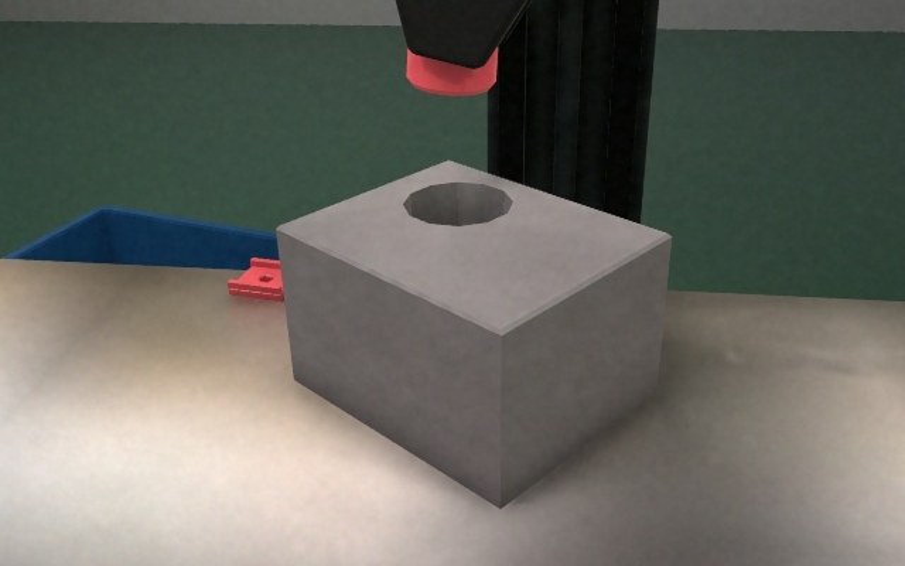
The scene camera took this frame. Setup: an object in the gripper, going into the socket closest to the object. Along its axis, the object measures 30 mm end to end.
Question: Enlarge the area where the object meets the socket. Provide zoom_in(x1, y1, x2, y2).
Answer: zoom_in(300, 0, 590, 290)
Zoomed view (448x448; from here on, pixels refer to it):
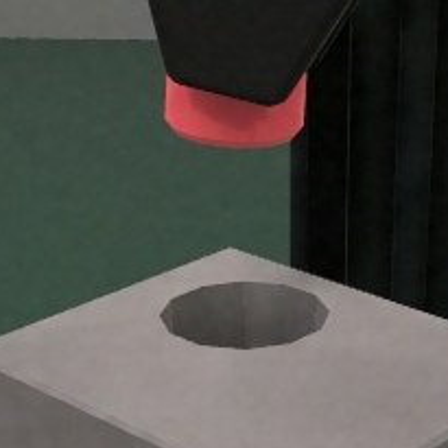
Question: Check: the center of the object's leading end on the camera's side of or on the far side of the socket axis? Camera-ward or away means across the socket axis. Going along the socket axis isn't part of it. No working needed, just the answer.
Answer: far side
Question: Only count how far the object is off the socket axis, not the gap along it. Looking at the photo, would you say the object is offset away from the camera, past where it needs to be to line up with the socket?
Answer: Yes
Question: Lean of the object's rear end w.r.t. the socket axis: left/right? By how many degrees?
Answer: 4.3° right
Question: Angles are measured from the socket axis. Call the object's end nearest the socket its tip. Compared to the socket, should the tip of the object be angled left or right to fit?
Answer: Right.
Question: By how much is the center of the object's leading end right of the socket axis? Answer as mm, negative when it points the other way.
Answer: -0.9
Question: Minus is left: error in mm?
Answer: -0.9 mm
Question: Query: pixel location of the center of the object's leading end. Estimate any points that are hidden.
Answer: (233, 129)
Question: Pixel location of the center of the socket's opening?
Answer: (244, 313)
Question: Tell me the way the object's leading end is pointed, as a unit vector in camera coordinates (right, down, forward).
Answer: [-0.05, 0.88, 0.47]
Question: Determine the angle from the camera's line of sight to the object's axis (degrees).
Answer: 73.9
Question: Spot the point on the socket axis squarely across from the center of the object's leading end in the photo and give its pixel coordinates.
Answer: (241, 147)
